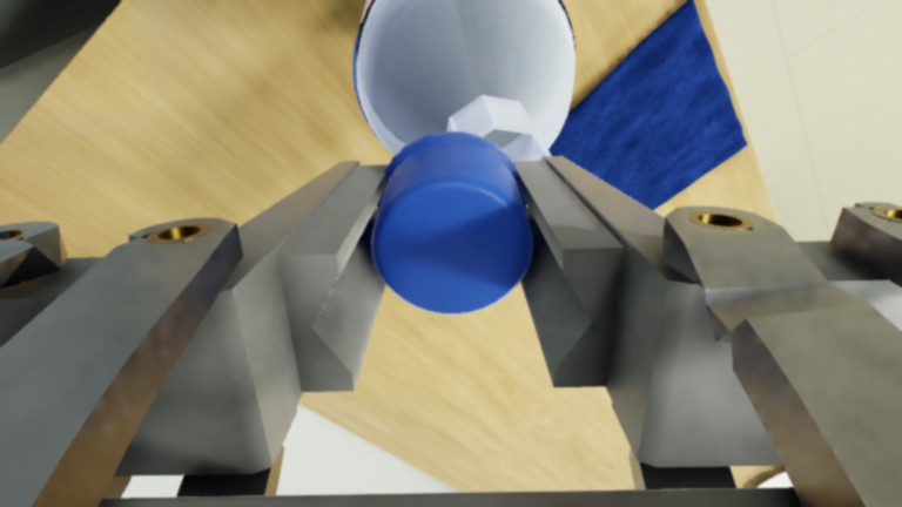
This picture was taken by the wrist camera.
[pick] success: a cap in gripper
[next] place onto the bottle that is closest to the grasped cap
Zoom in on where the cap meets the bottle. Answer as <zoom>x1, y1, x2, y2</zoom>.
<zoom>220, 60, 600, 440</zoom>
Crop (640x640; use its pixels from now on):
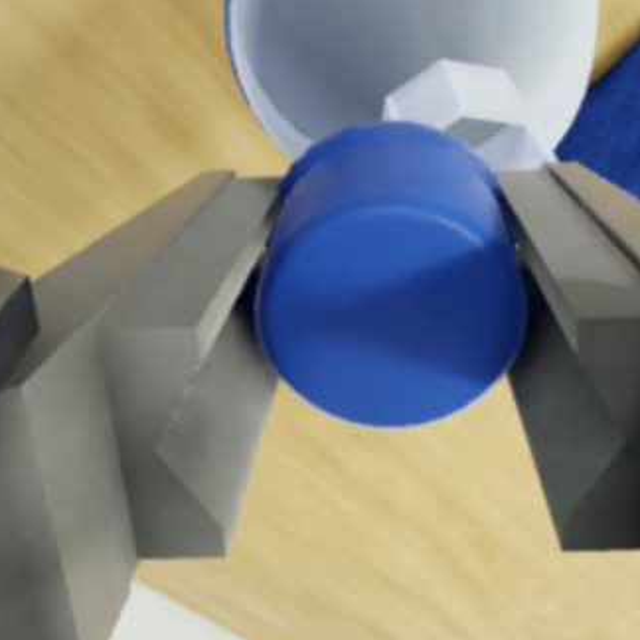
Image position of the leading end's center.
[390, 242]
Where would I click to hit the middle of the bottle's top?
[473, 192]
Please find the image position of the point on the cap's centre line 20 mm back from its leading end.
[390, 317]
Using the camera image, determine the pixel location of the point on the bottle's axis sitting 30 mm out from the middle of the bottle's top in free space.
[516, 310]
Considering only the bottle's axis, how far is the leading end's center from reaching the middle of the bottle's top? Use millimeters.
14.1 mm
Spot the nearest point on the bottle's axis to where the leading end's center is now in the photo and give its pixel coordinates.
[491, 241]
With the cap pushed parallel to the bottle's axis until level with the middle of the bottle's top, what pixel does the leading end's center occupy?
[381, 193]
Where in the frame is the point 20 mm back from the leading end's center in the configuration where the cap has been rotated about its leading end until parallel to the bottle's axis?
[406, 334]
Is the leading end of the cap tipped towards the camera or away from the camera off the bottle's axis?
away
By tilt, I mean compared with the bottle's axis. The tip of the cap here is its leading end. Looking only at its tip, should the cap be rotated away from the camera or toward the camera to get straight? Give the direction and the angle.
Toward the camera, 8°
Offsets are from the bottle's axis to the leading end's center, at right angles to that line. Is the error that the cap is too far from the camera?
No
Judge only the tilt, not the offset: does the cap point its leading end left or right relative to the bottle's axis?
right
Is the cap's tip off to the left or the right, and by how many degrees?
The right, 3°
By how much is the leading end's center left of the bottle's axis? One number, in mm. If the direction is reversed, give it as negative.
13.4
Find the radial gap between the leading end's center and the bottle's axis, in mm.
14.1 mm
